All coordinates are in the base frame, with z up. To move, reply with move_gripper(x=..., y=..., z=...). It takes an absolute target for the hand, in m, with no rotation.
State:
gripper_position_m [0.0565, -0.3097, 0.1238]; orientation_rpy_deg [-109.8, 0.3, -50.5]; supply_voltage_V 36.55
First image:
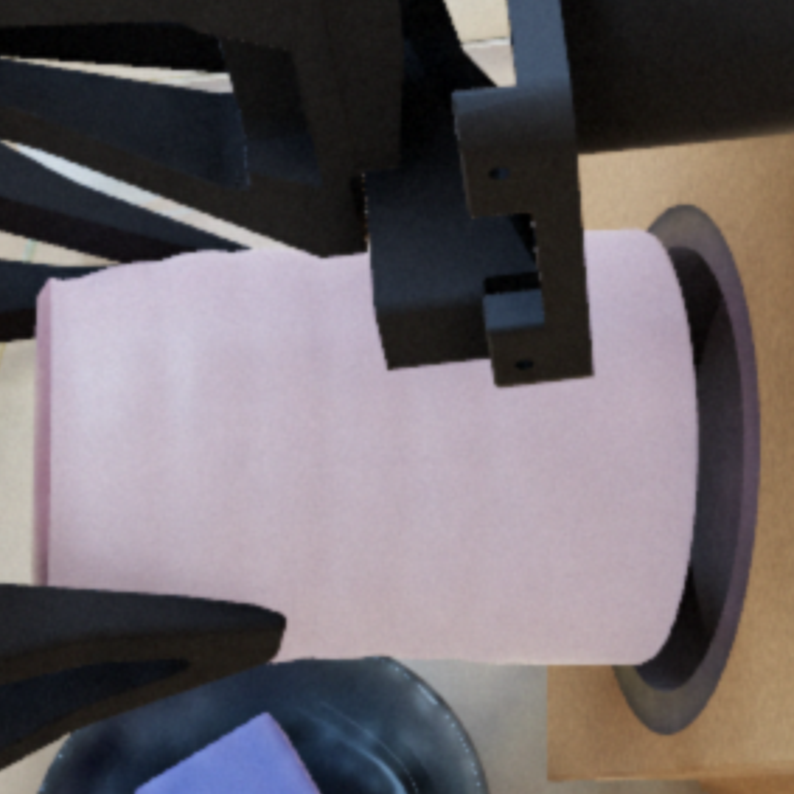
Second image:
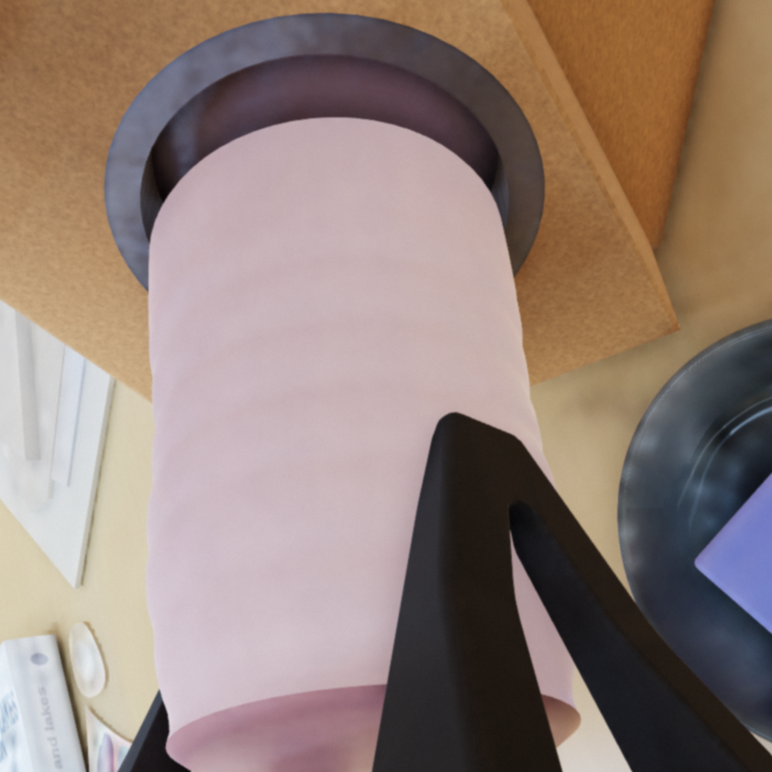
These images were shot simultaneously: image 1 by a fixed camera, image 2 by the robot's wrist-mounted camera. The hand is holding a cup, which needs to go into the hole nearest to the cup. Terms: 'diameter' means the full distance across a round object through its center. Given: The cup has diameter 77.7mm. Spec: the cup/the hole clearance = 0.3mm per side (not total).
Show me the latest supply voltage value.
36.55 V
